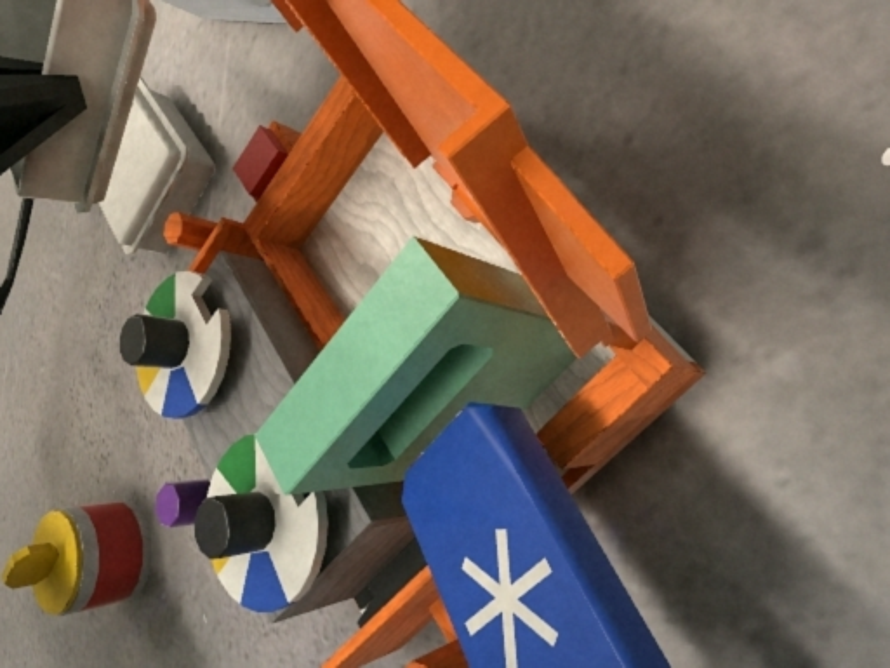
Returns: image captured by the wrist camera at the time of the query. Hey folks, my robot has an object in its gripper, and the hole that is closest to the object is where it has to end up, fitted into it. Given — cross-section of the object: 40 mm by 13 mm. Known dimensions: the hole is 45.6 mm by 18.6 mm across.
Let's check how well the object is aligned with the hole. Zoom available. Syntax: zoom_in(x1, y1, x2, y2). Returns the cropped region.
zoom_in(220, 178, 710, 668)
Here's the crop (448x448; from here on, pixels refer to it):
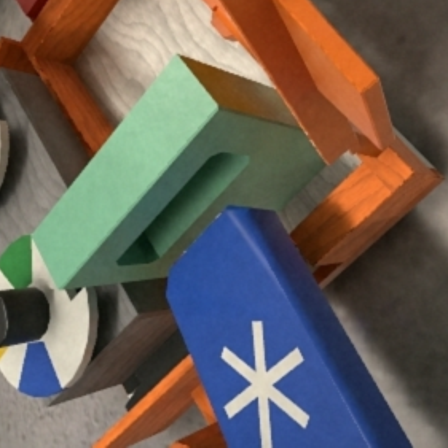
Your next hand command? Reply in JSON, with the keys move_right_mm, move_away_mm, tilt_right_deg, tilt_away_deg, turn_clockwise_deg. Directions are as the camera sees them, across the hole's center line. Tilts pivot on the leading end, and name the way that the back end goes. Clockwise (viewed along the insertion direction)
{"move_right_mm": -2.2, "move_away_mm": -7.8, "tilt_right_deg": 7, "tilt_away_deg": 6, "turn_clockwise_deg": 7}
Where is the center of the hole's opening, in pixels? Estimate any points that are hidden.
(182, 212)
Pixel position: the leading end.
(209, 237)
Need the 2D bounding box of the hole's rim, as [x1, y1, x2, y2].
[111, 150, 254, 266]
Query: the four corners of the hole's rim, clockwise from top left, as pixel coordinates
(215, 150), (254, 157), (155, 262), (111, 266)
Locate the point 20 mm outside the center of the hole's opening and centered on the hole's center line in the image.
(222, 271)
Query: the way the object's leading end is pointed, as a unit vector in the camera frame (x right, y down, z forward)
[-0.39, -0.72, 0.57]
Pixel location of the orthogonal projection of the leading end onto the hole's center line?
(197, 233)
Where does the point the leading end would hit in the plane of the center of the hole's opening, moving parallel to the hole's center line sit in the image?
(195, 216)
